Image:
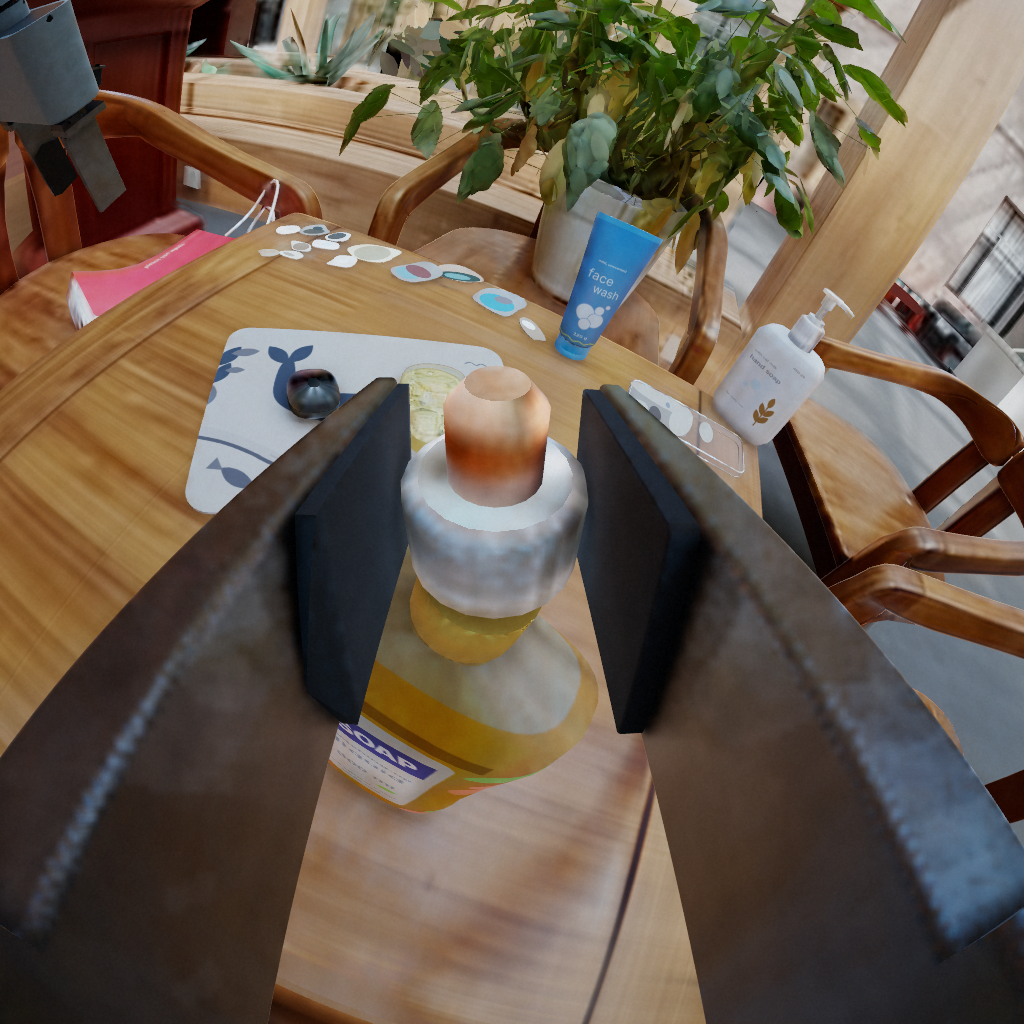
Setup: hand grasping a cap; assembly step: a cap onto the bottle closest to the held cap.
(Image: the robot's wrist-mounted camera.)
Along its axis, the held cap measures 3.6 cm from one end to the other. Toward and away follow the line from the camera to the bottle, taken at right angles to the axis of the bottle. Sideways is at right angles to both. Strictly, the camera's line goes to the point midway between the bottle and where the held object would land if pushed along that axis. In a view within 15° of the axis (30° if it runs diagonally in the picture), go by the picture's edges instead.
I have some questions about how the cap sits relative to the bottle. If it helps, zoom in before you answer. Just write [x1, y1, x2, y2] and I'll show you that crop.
[350, 360, 750, 760]
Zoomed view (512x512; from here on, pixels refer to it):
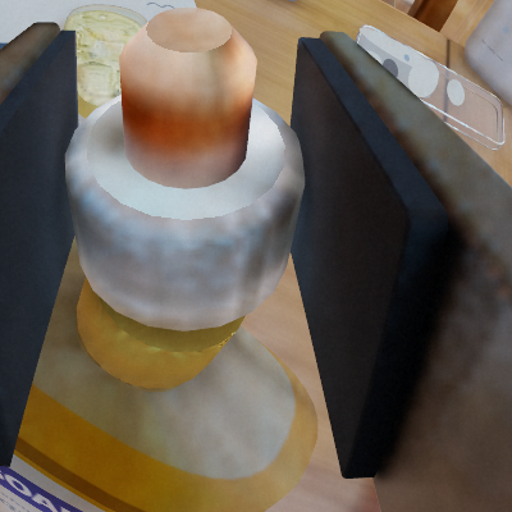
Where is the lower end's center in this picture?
(183, 240)
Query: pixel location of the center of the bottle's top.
(173, 276)
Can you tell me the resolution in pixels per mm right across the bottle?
6.6
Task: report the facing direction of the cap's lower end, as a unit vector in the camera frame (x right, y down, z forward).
[-0.04, 0.68, 0.73]
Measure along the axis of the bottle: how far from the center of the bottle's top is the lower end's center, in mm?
5.4 mm
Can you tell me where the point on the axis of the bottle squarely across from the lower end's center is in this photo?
(183, 257)
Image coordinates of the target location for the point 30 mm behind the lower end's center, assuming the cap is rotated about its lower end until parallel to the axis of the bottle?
(258, 97)
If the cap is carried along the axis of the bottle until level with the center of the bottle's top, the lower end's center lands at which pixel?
(173, 259)
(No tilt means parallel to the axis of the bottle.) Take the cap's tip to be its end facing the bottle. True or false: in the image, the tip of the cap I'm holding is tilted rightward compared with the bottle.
True
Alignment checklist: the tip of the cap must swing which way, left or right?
left
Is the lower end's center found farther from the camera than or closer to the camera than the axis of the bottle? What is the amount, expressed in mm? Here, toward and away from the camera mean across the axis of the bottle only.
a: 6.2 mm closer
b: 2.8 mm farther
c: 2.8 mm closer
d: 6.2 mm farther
b
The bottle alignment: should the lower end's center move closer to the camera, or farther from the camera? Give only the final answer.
Closer
